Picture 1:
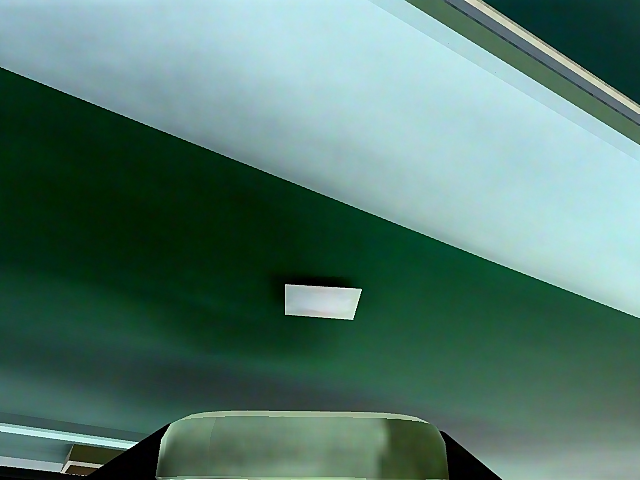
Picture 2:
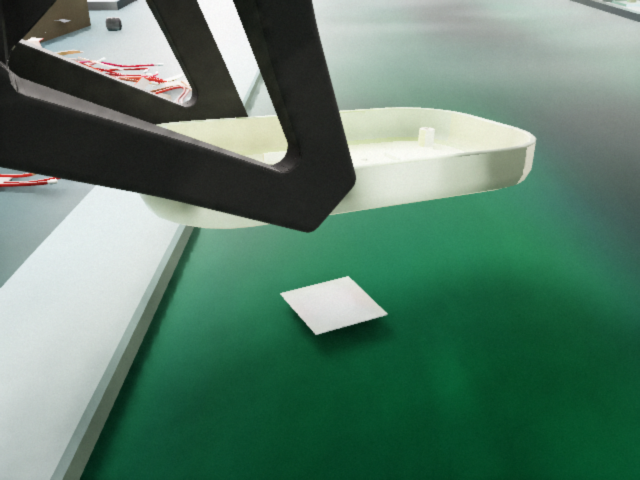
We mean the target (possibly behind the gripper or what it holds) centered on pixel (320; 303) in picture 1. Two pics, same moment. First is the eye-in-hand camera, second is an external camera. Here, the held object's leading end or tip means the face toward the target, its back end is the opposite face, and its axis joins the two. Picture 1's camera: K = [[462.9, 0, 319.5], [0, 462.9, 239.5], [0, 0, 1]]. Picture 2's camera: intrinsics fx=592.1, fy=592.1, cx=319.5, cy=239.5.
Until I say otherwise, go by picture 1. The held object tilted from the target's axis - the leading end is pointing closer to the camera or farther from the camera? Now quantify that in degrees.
4° closer

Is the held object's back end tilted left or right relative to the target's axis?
Right

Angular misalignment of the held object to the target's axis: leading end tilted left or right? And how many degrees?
4° left

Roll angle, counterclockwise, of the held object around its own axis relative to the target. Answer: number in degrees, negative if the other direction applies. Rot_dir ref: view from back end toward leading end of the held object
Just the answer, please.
0

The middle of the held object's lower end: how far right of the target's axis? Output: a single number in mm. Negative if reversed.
-1.5

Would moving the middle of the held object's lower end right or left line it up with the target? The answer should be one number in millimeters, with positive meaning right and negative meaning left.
1.5

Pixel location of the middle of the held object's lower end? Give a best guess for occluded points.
(304, 436)

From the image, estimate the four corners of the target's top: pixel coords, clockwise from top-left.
(282, 284), (361, 290), (354, 320), (284, 314)

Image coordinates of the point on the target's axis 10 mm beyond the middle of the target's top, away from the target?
(318, 334)

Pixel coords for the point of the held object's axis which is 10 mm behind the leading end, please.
(303, 478)

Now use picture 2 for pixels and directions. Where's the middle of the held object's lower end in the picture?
(334, 177)

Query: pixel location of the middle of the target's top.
(332, 303)

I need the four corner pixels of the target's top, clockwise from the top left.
(280, 293), (348, 275), (388, 313), (314, 335)

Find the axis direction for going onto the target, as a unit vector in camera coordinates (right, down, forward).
[0.01, 0.89, 0.46]

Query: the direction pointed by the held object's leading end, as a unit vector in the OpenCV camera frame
[-0.02, 0.92, 0.38]

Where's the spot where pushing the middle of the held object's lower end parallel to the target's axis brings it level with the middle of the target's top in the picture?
(334, 305)

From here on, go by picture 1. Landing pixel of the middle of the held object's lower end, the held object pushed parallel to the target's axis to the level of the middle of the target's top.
(315, 302)

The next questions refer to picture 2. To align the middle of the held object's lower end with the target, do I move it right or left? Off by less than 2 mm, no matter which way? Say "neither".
neither
